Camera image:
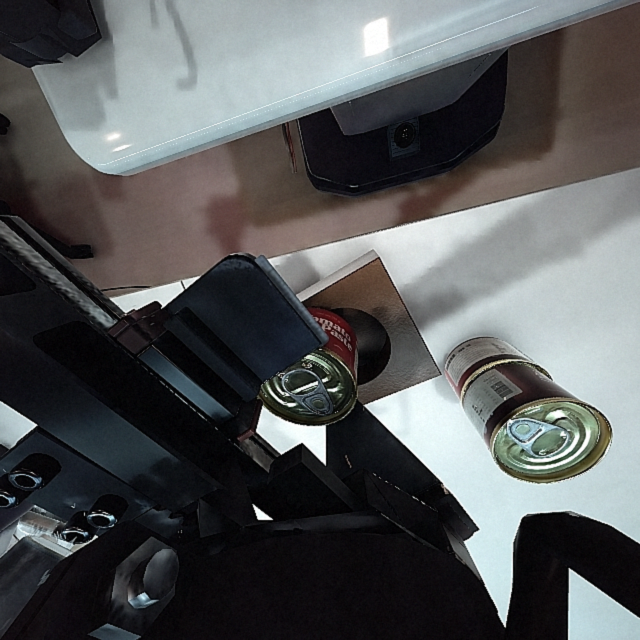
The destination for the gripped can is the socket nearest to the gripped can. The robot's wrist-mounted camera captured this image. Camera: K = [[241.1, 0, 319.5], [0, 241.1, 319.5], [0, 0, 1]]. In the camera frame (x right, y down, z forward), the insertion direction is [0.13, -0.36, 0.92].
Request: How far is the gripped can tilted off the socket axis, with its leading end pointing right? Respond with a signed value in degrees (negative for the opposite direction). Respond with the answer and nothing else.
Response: +1

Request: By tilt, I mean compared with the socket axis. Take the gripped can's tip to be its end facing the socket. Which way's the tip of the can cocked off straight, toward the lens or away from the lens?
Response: Toward

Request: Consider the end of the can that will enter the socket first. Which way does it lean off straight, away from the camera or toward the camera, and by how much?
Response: Toward the camera, 8°
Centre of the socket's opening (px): x=345, y=349
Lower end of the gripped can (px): x=315, y=344
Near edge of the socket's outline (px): x=354, y=308
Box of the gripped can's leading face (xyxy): [275, 306, 357, 376]
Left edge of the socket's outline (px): x=301, y=341
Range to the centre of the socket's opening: 15.6 cm
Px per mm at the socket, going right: 1.6
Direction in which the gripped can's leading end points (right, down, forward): [0.17, -0.48, 0.86]
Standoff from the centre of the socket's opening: 4 mm
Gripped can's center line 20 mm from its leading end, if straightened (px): x=310, y=361
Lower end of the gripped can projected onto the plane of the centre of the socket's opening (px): x=316, y=341
